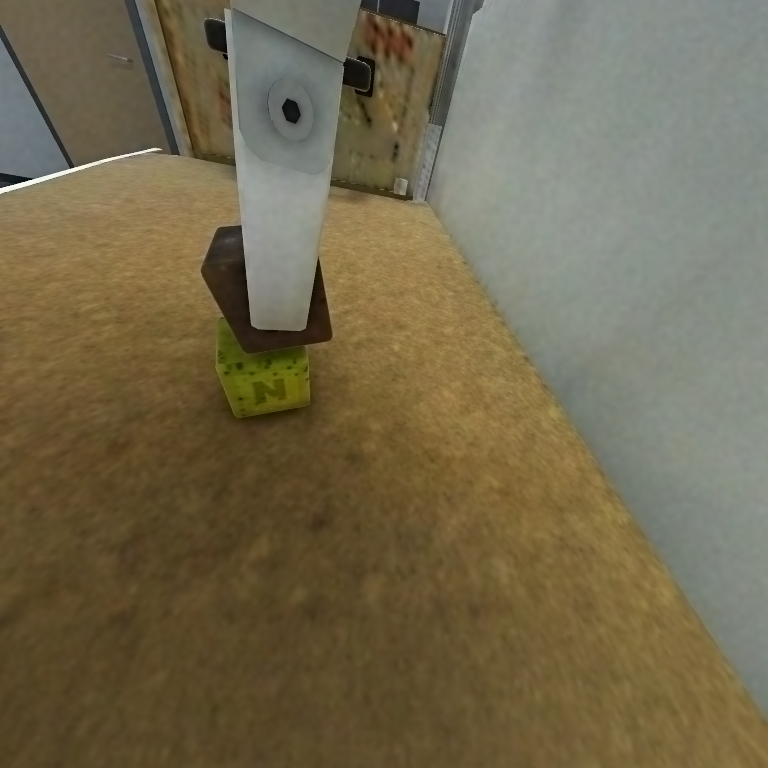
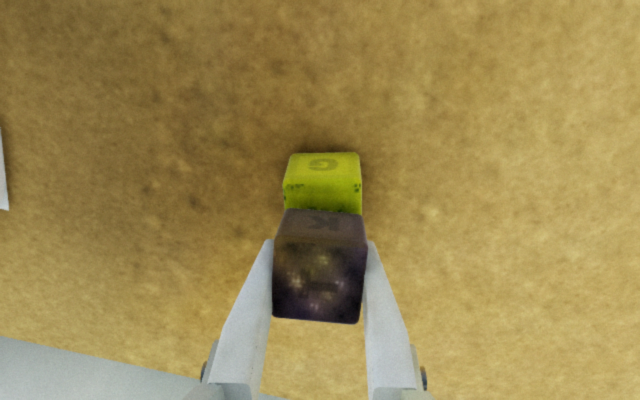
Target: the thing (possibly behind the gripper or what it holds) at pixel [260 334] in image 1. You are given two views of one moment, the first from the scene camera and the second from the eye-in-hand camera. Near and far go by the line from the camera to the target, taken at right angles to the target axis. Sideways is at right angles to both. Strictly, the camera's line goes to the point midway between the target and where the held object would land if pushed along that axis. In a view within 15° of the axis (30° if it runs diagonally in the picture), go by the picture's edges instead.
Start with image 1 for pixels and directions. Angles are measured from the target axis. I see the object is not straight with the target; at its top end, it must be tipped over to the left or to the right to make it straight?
It must be tipped to the right.
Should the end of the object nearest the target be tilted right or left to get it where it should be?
left
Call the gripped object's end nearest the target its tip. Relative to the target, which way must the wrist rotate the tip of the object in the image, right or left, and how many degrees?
Left, 10.4 degrees
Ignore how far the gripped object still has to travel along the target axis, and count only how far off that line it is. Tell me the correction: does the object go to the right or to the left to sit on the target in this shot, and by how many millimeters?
To the left, 12.9 millimeters
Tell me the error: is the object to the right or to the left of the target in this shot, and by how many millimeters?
To the right, 12.9 millimeters
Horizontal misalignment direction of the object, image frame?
right
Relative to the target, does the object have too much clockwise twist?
Yes.
